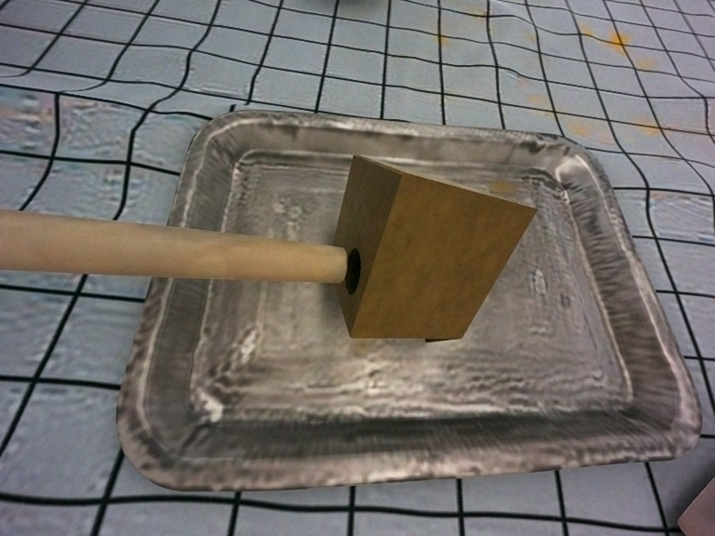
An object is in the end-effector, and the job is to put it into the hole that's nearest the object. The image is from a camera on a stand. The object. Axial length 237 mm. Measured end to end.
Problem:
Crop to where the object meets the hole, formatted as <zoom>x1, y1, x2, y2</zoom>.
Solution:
<zoom>190, 180, 380, 370</zoom>
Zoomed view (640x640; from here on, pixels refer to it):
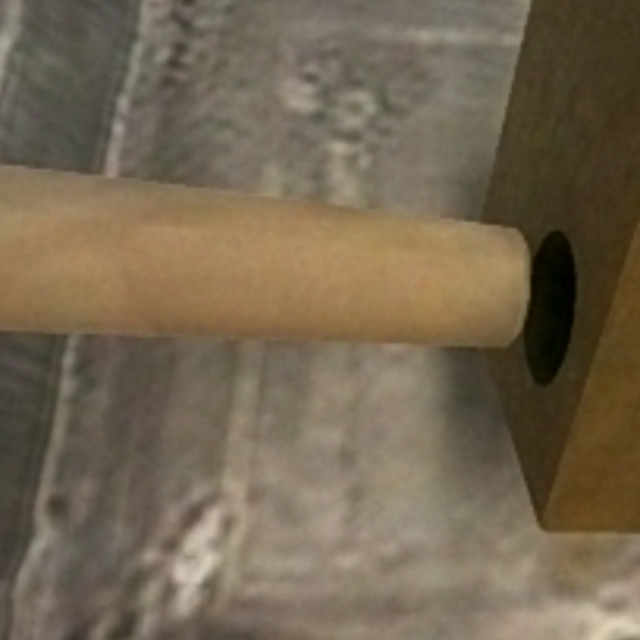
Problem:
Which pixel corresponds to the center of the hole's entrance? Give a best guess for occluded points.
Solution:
(547, 307)
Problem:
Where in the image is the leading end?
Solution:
(519, 288)
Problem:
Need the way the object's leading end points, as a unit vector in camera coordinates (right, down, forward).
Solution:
[0.96, 0.08, 0.27]
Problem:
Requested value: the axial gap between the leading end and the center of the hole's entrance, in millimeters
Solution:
2.9
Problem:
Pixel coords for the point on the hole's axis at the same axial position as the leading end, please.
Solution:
(519, 305)
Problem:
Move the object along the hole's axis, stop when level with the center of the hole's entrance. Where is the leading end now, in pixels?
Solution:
(547, 292)
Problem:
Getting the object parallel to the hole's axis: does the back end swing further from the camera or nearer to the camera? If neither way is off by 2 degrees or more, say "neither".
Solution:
Nearer
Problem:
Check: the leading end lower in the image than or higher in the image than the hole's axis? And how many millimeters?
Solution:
1.6 mm higher
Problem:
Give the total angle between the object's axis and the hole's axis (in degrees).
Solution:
5
